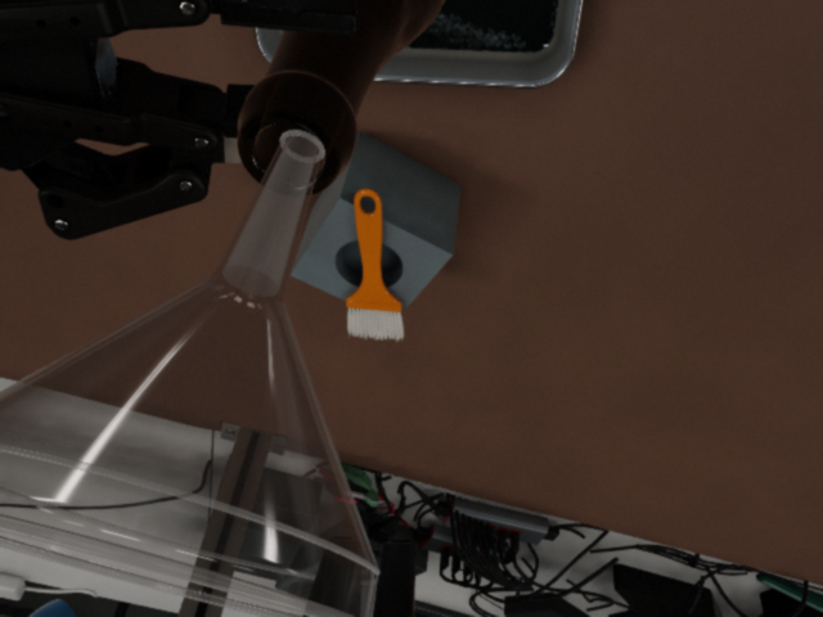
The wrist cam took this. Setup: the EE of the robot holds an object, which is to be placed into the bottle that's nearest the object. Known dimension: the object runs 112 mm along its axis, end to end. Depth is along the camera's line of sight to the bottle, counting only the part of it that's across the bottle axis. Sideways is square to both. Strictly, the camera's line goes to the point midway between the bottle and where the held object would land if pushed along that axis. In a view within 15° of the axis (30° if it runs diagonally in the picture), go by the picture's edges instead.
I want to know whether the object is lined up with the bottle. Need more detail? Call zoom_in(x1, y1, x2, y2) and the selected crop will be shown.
zoom_in(160, 0, 440, 280)
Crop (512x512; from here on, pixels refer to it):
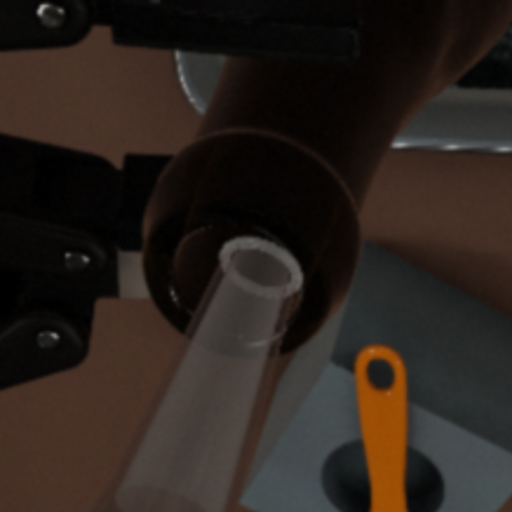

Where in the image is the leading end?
(262, 263)

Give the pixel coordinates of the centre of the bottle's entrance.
(235, 285)

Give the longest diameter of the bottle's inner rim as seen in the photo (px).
138 px

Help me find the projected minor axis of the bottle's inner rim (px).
105 px

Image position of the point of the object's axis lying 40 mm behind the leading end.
(172, 496)

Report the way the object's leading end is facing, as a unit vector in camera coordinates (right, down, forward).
[0.23, -0.87, 0.44]

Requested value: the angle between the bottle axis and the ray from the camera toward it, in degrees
39 degrees

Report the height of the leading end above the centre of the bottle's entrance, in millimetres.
2 mm

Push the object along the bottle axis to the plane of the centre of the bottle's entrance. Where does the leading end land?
(266, 254)

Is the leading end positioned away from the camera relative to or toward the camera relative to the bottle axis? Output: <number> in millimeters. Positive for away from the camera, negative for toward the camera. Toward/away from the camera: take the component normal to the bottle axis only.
-8

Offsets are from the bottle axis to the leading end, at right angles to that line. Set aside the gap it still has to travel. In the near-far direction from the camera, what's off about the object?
It's too near the camera.

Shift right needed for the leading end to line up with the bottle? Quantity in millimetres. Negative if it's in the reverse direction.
-3

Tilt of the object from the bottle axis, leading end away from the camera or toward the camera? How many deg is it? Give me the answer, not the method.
Toward, 17 degrees

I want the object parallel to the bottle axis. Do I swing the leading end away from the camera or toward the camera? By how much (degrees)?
Away, 17 degrees
